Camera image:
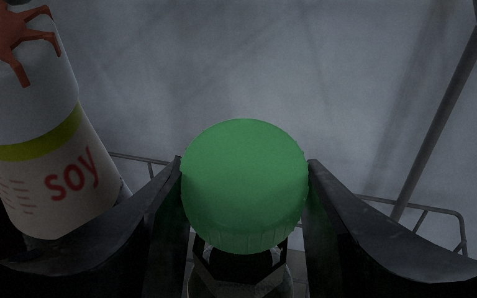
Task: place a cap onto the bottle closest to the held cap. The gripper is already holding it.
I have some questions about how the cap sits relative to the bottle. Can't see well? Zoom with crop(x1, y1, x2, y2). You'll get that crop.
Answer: crop(120, 78, 340, 298)
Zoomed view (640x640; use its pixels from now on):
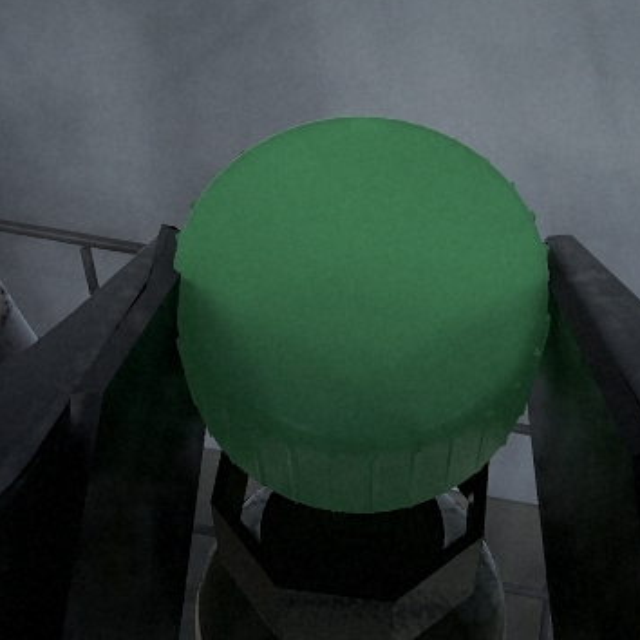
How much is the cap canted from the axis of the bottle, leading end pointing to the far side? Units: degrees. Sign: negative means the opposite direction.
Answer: 9
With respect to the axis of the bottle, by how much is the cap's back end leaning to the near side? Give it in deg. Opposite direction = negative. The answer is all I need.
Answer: 9
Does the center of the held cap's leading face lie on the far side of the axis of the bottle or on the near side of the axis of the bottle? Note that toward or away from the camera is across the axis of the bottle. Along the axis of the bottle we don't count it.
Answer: far side
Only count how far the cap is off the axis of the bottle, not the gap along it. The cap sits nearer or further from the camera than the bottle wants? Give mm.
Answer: Further, 8 mm.
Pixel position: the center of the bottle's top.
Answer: (355, 467)
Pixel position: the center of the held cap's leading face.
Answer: (360, 345)
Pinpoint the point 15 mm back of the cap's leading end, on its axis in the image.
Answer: (360, 280)
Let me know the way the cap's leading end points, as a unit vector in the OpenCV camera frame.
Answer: [0.01, 0.51, 0.86]
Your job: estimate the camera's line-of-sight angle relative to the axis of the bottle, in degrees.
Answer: 28°
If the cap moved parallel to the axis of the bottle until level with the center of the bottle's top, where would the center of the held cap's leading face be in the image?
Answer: (359, 402)
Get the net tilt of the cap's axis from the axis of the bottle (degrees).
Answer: 9°
